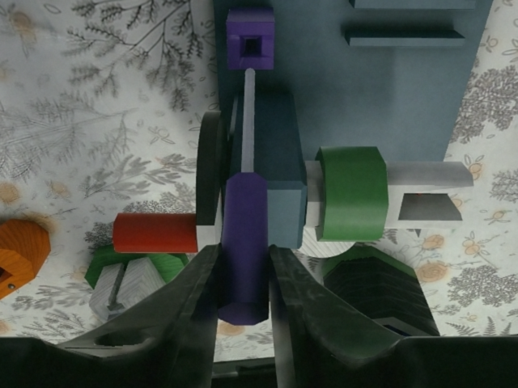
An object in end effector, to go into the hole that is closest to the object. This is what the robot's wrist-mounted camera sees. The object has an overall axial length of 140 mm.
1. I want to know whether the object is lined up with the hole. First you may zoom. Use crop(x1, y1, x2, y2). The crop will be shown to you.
crop(210, 10, 320, 120)
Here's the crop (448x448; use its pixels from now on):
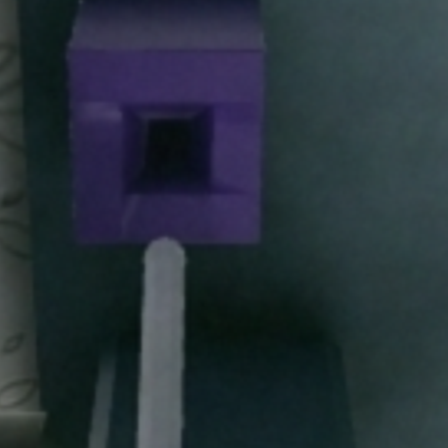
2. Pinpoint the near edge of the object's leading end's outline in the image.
[166, 232]
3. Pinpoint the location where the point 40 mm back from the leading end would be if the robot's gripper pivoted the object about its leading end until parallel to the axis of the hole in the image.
[156, 372]
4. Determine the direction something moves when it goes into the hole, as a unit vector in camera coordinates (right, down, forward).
[0.01, -0.59, 0.81]
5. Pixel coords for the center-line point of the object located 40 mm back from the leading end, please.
[160, 435]
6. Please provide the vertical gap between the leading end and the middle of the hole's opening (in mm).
14.4 mm
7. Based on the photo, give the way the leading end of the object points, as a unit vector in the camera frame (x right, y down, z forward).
[0.00, -0.74, 0.67]
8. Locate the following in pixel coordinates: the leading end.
[165, 248]
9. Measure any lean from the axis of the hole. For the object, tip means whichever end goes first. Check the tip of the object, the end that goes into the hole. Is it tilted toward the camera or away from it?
Toward the camera
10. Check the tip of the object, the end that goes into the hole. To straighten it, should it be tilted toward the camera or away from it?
Away from it
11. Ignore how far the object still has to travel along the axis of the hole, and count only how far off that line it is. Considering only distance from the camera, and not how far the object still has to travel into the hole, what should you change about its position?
Move it closer to the camera
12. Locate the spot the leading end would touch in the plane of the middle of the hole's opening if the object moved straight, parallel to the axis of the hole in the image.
[167, 212]
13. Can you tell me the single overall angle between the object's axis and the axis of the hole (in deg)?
12 degrees
